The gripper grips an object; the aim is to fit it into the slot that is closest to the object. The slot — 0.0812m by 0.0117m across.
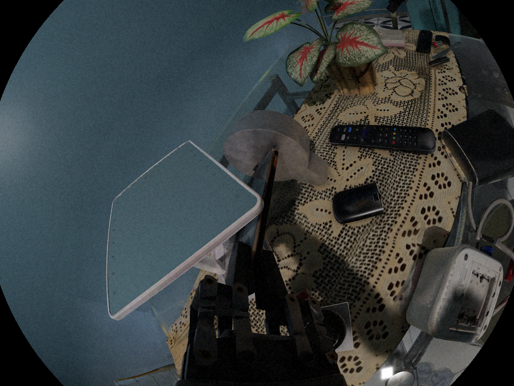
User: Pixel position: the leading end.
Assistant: (263, 164)

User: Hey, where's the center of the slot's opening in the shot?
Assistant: (264, 159)

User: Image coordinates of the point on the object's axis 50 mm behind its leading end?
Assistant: (257, 191)

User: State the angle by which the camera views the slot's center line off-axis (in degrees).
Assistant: 56 degrees

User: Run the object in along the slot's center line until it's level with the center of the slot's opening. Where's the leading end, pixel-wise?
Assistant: (264, 159)

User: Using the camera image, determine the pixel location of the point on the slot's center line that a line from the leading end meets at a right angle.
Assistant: (263, 164)

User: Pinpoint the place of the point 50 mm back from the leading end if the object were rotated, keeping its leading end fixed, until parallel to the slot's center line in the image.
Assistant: (256, 195)

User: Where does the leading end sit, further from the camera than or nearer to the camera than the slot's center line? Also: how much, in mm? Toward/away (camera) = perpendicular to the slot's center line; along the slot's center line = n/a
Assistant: Unclear from this view: probably between 8.0 mm nearer and 4.0 mm further. A closer look or another angle would help.

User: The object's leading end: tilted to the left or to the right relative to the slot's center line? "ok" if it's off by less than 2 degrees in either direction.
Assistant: ok

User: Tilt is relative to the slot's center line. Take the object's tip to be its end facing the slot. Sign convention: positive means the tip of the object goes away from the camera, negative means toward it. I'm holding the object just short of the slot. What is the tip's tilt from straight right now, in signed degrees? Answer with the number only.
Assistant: 11
